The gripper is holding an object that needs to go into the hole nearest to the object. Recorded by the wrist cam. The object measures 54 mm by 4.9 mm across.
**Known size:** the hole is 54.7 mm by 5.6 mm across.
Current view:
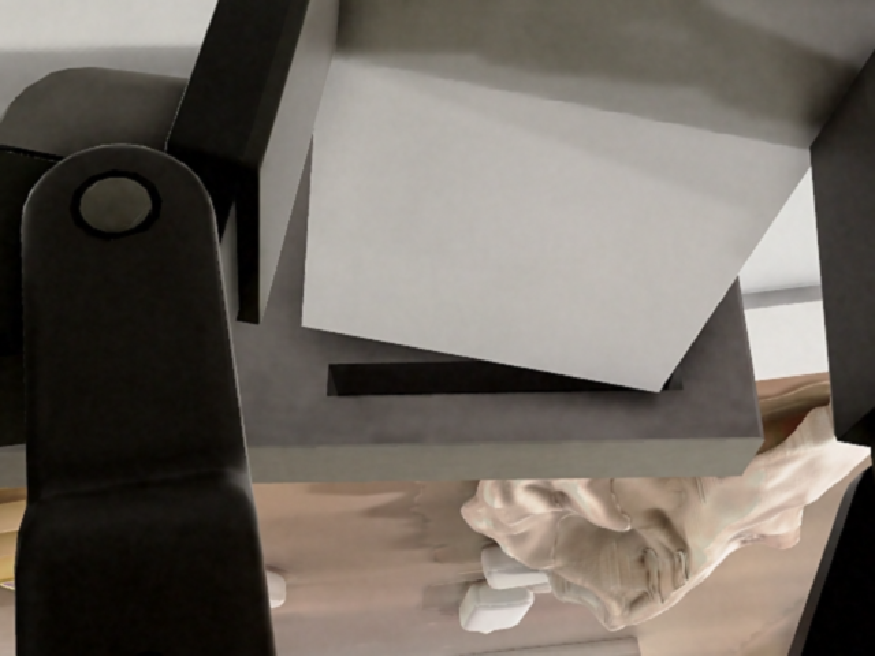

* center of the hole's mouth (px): (503, 376)
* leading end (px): (483, 346)
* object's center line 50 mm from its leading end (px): (566, 109)
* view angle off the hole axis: 25.1 degrees
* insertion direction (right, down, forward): [0.04, 0.47, 0.88]
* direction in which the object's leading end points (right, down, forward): [-0.14, 0.53, 0.84]
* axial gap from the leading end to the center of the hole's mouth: 7.6 mm
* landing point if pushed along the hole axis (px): (483, 368)
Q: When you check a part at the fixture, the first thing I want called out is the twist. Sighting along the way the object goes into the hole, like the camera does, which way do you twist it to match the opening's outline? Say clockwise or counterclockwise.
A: counterclockwise
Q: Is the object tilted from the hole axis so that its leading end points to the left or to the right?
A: left
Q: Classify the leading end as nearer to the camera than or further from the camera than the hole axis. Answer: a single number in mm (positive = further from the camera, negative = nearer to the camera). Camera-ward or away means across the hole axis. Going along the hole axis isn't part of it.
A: 1.4
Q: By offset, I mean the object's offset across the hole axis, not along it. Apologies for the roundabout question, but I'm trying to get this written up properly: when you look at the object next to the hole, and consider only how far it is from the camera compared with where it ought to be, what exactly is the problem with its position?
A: It's too far from the camera
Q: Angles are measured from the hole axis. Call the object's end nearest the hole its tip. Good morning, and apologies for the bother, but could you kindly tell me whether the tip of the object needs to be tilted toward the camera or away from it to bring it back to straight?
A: Away
